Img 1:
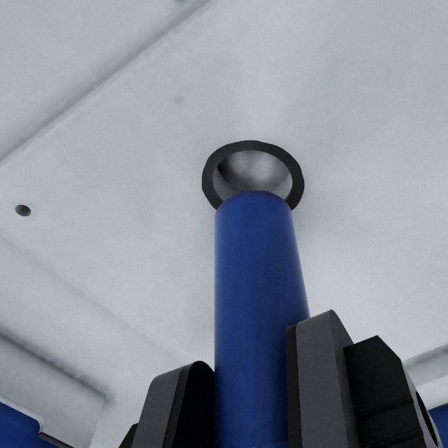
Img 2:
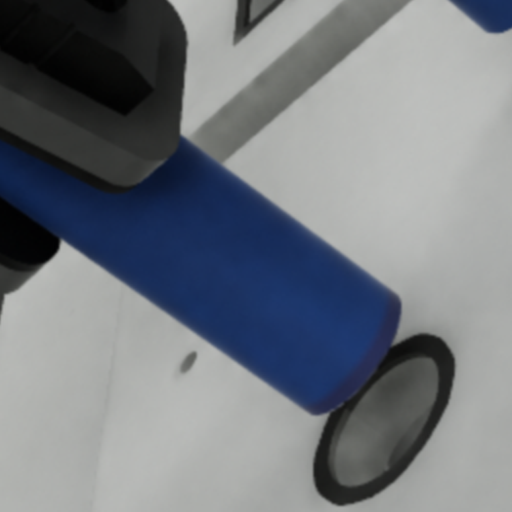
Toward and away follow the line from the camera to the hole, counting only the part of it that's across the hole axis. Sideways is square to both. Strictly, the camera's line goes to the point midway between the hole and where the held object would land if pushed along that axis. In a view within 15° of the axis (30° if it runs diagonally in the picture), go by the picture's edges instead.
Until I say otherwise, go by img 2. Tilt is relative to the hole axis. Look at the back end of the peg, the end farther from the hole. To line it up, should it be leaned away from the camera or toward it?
Toward it
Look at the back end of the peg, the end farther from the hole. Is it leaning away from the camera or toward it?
Away
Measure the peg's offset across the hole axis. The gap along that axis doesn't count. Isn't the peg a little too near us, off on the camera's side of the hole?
No
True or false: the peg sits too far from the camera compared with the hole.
True
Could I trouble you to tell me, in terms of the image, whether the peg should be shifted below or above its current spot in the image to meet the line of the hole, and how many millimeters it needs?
Below, 3.8 mm
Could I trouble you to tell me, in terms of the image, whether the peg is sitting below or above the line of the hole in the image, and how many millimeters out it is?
Above, 3.8 mm
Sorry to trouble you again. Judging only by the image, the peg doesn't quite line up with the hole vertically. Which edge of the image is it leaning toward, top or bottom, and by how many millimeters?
Top, 3.8 mm
